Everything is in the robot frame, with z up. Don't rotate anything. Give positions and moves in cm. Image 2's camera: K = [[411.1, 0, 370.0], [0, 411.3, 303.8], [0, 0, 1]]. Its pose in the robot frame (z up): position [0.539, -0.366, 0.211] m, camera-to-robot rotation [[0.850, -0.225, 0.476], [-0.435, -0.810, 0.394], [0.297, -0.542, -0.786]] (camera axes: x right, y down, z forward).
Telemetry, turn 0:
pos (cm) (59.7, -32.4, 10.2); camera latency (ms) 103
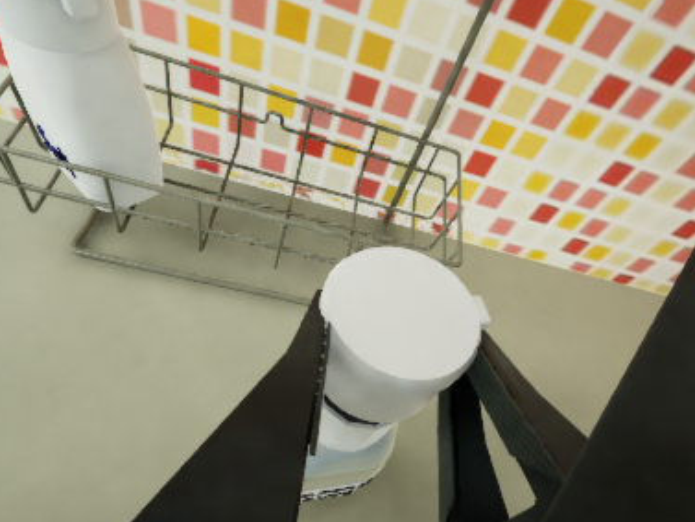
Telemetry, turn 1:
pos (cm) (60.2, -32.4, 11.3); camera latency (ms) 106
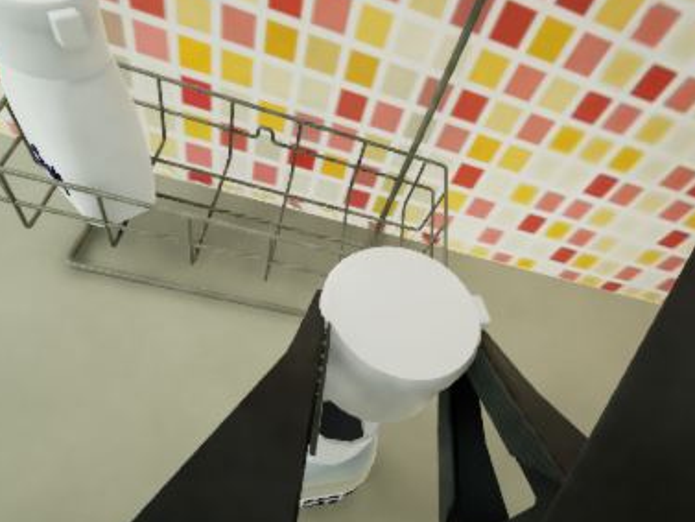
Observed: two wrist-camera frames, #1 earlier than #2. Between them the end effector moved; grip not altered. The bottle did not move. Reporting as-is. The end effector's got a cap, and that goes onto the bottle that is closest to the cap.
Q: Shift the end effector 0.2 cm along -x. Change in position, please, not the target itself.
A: (-0.2, 0.0, 0.0)
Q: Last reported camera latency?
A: 106 ms
